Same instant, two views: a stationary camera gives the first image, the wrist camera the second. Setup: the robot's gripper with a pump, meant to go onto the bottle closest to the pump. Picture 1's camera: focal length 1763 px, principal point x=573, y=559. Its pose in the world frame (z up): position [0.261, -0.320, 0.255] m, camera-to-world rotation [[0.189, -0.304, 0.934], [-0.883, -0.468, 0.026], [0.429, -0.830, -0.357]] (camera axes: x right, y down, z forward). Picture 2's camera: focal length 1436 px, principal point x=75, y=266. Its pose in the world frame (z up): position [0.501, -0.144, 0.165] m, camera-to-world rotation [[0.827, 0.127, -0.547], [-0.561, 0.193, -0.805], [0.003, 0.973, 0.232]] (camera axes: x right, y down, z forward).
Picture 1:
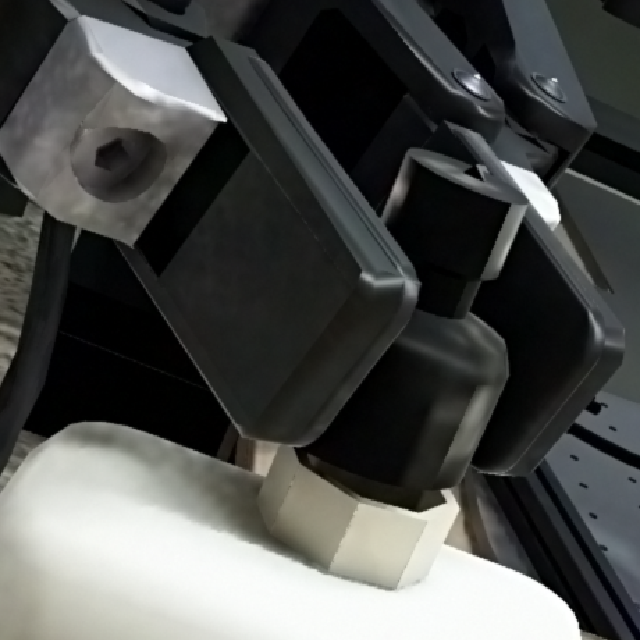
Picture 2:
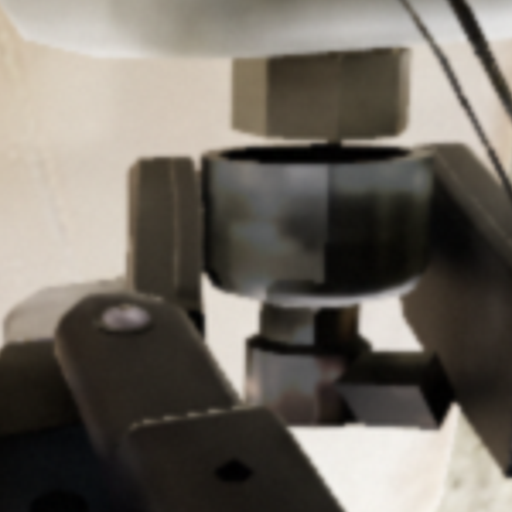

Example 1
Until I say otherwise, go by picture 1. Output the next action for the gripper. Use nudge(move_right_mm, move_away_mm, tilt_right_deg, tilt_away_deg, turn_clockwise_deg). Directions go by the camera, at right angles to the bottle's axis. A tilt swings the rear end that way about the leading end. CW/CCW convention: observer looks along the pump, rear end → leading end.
nudge(2.6, -1.3, 1, -1, 0)
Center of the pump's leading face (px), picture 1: x=359, y=440
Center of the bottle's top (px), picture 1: x=373, y=469
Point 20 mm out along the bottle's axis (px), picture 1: x=450, y=302
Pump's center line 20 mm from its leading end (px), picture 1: x=431, y=270
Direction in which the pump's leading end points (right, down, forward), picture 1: [-0.41, 0.85, 0.35]
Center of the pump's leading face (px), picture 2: x=314, y=148
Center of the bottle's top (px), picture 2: x=319, y=129
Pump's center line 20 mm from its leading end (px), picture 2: x=308, y=324
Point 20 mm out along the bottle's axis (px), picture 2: x=312, y=301
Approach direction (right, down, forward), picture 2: [0.00, -0.97, -0.23]
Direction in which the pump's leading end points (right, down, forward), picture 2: [0.00, -0.98, -0.20]
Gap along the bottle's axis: 1.8 mm
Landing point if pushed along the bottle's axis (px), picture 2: x=315, y=132
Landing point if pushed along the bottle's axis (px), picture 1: x=353, y=455
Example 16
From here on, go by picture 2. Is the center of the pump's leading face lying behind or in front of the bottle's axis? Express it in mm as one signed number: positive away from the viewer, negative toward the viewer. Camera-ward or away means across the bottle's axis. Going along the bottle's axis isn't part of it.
-2.9
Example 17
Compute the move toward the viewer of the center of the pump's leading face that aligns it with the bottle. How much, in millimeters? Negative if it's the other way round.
-2.9
